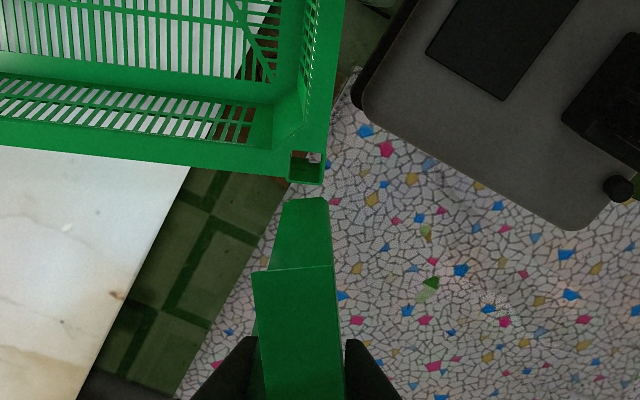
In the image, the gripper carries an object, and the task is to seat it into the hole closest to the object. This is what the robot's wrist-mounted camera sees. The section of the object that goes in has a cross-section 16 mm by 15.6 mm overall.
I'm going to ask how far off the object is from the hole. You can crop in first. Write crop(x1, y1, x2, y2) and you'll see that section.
crop(210, 90, 430, 310)
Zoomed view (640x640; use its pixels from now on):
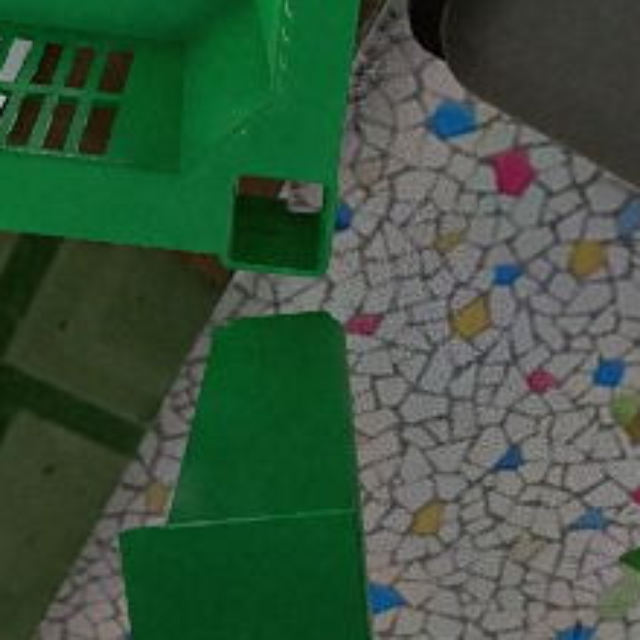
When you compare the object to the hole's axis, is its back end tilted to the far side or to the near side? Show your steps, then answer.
If it were straight, the object would be seen about 28° from end-on
It's seen about 15° from end-on
Its back end leans 28 - 15 = 13° to the near side, so its leading end points to the far side
Answer: near side
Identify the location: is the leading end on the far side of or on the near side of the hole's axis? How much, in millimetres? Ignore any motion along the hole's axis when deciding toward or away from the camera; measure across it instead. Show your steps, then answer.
Leading end at (286, 362), hole at (278, 223)
Gap along the axis ≈ 29.2 mm
Pushed straight in, it lands at (291, 283)
Its miss has a component of 58.4 px to the far side
Scale that way ≈ 5.34 px/mm
Offset = 58.4 / 5.34 = 10.9 mm
Answer: far side, 10.9 mm
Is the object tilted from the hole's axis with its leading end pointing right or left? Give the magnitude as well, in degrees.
0°
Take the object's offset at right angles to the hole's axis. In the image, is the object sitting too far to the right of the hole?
Yes
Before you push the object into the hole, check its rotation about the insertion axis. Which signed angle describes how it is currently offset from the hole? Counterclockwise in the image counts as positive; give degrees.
+12°
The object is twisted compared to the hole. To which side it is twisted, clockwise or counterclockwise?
Counterclockwise
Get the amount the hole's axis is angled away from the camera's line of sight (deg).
23°
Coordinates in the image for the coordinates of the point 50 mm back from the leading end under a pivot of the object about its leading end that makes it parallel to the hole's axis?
(275, 547)
